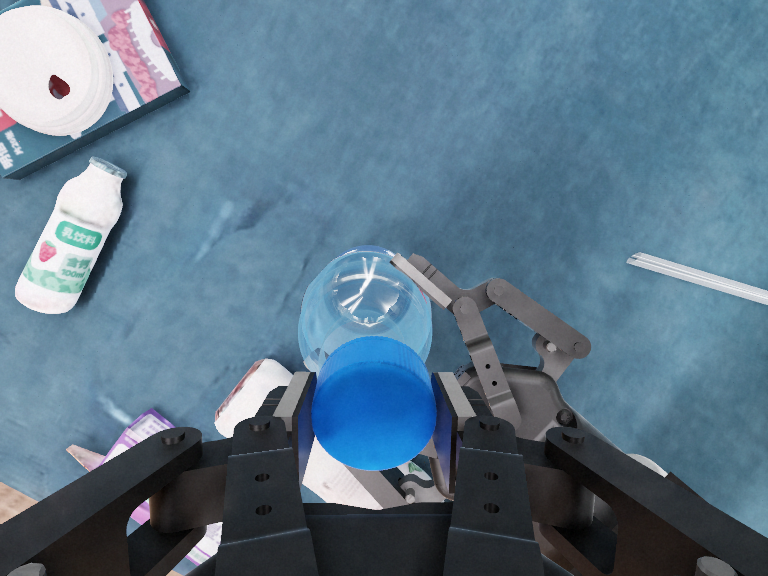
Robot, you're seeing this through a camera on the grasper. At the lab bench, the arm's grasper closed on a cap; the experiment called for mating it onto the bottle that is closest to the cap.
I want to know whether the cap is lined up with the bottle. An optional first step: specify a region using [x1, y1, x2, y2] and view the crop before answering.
[270, 290, 470, 490]
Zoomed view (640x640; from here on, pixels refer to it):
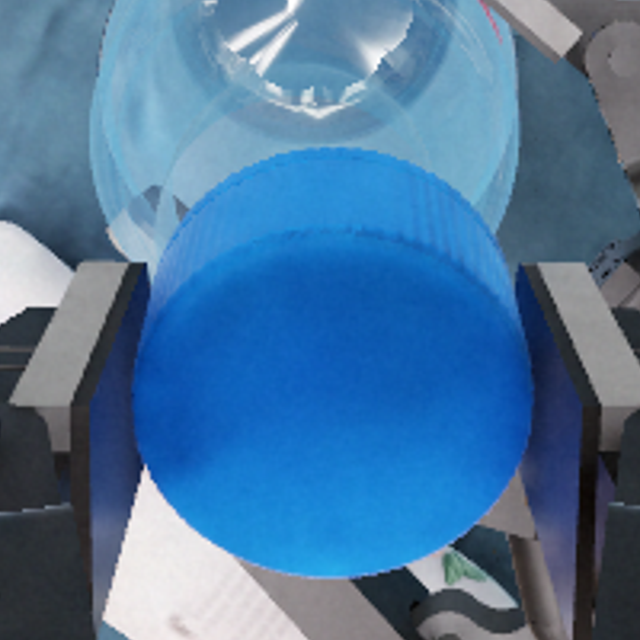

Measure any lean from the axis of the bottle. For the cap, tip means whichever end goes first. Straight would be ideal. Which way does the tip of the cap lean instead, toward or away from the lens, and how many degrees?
Toward the lens, 8°

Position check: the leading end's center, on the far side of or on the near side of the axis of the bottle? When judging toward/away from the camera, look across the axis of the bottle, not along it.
far side

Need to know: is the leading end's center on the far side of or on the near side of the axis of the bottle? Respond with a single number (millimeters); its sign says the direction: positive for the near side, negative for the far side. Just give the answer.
-6.4

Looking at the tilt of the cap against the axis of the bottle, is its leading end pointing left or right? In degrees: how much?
0°

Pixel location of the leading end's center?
[332, 312]

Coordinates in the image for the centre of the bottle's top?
[299, 237]

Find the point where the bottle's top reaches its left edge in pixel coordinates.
[152, 237]

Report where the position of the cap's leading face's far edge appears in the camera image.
[330, 468]

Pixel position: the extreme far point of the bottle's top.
[298, 376]

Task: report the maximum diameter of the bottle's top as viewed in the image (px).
291

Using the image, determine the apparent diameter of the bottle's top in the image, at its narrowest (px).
277

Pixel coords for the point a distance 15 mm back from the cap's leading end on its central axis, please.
[333, 387]

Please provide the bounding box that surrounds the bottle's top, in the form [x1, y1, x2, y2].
[154, 97, 444, 374]

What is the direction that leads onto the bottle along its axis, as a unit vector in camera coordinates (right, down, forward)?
[-0.03, -0.16, 0.99]

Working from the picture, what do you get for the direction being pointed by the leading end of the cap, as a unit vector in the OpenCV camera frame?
[-0.02, -0.29, 0.96]

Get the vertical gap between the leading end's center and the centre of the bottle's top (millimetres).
6.7

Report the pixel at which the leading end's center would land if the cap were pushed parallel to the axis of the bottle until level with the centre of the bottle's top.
[332, 291]

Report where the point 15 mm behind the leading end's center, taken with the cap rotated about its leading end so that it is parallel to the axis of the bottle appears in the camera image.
[333, 368]

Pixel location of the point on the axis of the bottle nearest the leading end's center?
[298, 257]
